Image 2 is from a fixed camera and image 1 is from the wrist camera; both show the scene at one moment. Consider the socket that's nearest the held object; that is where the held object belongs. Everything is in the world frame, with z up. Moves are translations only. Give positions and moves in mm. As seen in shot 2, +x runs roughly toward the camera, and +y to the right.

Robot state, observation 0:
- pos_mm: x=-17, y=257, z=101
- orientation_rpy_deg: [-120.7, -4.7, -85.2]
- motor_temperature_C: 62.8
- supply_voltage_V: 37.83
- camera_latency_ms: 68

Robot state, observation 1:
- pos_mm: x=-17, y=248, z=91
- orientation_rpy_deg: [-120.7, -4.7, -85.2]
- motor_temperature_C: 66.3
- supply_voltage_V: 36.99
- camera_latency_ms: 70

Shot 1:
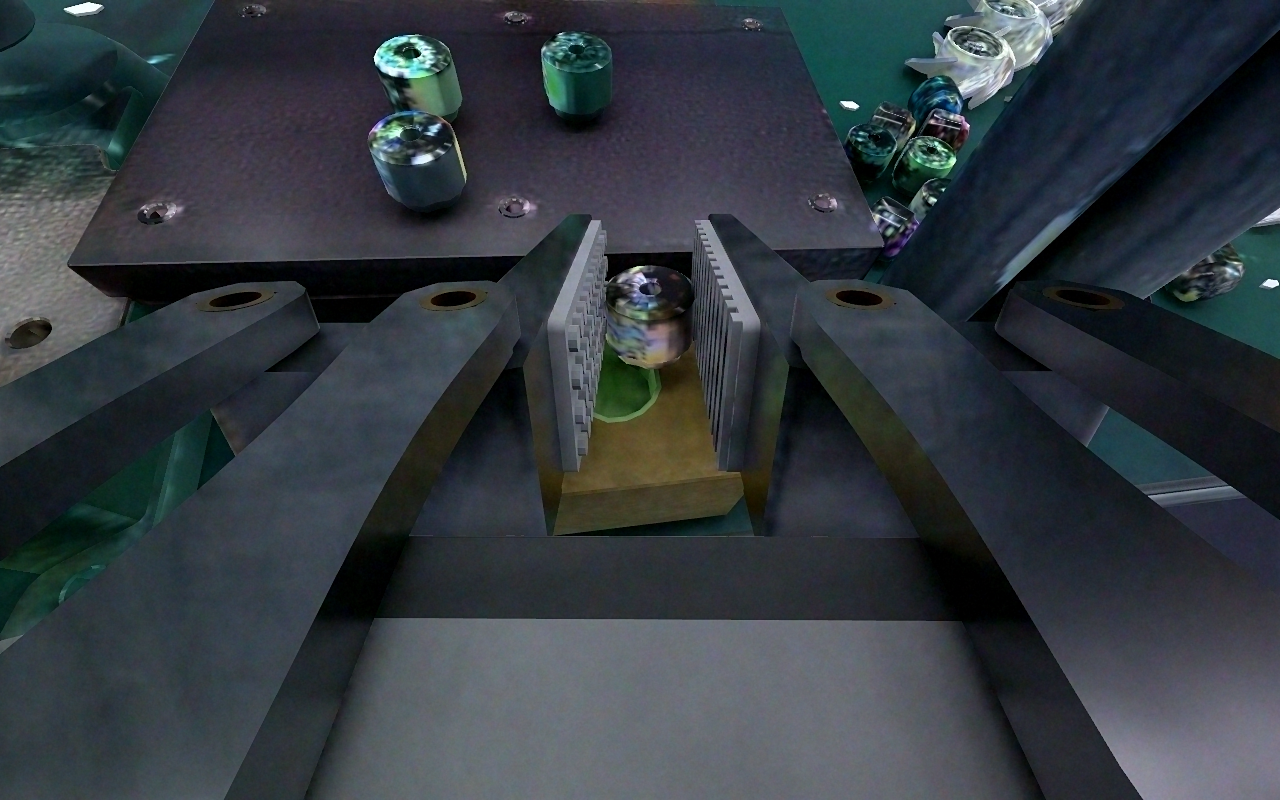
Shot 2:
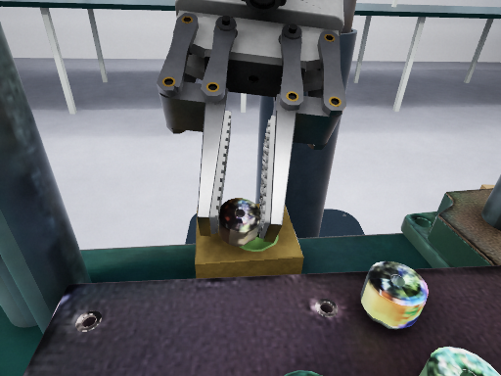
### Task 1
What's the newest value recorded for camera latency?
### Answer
70 ms
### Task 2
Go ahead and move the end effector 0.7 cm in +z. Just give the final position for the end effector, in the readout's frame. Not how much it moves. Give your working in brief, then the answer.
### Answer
Now at x=-17, y=248, z=91
Move by x=0, y=0, z=7
x: -17 + 0 = -17
y: 248 + 0 = 248
z: 91 + 7 = 98
Answer: x=-17, y=248, z=98
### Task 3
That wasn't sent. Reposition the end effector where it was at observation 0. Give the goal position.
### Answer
x=-17, y=257, z=101
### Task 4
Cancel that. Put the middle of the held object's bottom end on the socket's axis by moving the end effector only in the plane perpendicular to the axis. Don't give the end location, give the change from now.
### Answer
x=-5, y=8, z=0
